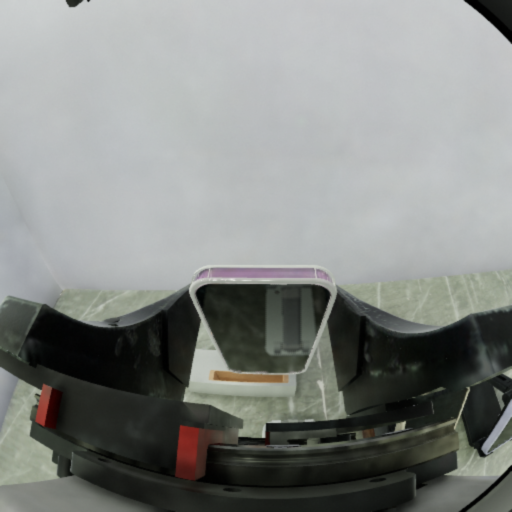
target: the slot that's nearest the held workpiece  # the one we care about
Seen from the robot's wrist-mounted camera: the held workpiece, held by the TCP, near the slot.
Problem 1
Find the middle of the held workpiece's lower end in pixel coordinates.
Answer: (266, 369)
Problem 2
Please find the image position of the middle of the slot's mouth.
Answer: (248, 377)
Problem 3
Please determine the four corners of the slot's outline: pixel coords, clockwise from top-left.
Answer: (214, 370), (283, 372), (283, 382), (213, 379)
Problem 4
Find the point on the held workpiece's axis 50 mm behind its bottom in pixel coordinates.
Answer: (265, 352)
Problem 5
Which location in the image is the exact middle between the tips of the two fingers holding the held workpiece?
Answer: (263, 280)
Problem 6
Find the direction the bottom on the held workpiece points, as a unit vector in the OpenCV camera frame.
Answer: [0.05, 0.68, 0.73]
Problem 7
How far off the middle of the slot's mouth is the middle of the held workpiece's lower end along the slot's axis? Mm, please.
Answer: Can't tell exactly from this far: probably 16 to 45 mm. A closer look would help.
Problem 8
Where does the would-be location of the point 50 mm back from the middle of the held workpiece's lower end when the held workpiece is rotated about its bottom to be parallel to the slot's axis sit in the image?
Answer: (263, 346)
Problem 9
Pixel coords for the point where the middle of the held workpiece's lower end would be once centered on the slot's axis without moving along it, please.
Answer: (245, 367)
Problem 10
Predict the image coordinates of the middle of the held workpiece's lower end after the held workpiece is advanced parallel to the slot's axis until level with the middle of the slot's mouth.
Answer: (267, 379)
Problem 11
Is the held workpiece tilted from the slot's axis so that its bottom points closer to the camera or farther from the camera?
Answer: Farther
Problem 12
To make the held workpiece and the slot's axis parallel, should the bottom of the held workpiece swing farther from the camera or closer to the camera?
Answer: Closer
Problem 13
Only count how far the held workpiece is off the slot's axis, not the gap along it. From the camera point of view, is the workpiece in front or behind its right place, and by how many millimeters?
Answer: In front, 7.4 mm
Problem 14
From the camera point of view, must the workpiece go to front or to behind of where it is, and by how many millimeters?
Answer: To behind, 7.4 mm
